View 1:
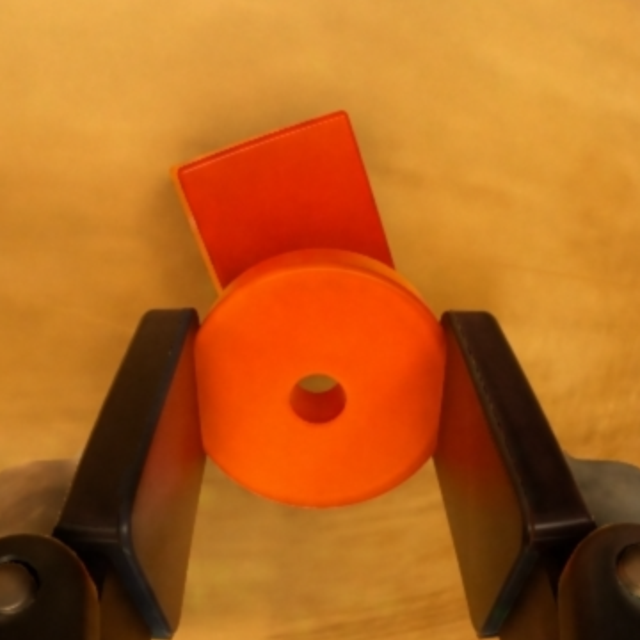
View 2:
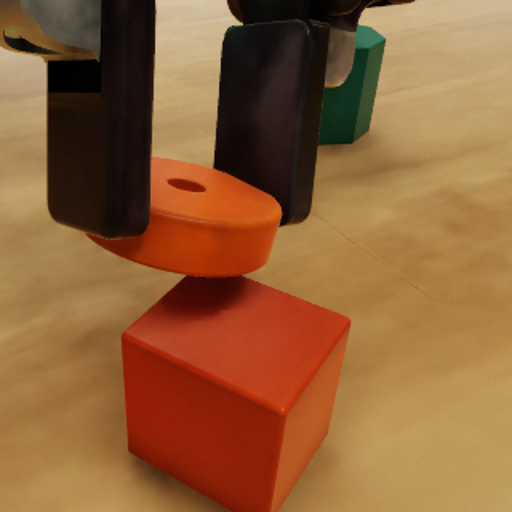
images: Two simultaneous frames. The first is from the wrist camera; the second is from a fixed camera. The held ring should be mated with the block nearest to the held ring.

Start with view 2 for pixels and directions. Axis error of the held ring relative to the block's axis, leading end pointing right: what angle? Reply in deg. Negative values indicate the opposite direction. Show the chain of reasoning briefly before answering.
Leading end at x=173, y=235
10 mm back along its center line: x=184, y=184
If it were straight, that would be at x=173, y=188
The difference has a component of 10.7 px right
At about 5.5 px/mm, that's 10.7 / 5.5 = 1.9 mm
Its back end leans asin(1.9 / 10) = 11° that way, so its leading end points left
Final answer: -11
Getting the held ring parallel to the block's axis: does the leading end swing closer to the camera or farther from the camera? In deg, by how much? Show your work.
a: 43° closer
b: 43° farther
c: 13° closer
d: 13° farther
If it were straight, the held ring would be seen about 57° from end-on
It's seen about 70° from end-on
Its back end leans 70 - 57 = 13° farther from the camera, so its leading end points closer to the camera
Final answer: d
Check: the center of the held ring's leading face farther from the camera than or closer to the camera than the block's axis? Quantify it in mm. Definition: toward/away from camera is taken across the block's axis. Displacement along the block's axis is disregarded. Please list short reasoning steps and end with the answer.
View 2: leading end at x=173, y=235, block at x=237, y=324
View 1: leading end at x=320, y=370, block at x=299, y=235
Let g be the gap along the axis, d the offset away from view 2's camera, and s the offset to the right in view 2
s ≈ -12.3 mm
In view 2 it looks 15.8 mm out along the axis: 0.76 g + 0.65 d + 0.05 s = 15.8
In view 1 it looks 16.6 mm across the axis (down is positive): 0.97 d - 0.23 s = 16.6
Solving: g = 9.5 mm, d = 14.2 mm
Final answer: 14.2 mm farther
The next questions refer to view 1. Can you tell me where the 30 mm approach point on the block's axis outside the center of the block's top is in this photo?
x=376, y=272
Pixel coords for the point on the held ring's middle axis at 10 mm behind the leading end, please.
x=321, y=400
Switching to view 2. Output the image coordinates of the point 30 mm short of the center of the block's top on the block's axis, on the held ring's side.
x=248, y=173
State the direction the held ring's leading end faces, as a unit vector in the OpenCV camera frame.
[-0.20, 0.90, 0.40]
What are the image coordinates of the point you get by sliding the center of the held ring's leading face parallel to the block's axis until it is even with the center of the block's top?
x=173, y=275
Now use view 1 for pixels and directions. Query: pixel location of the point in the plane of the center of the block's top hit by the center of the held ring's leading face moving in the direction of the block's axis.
x=302, y=349
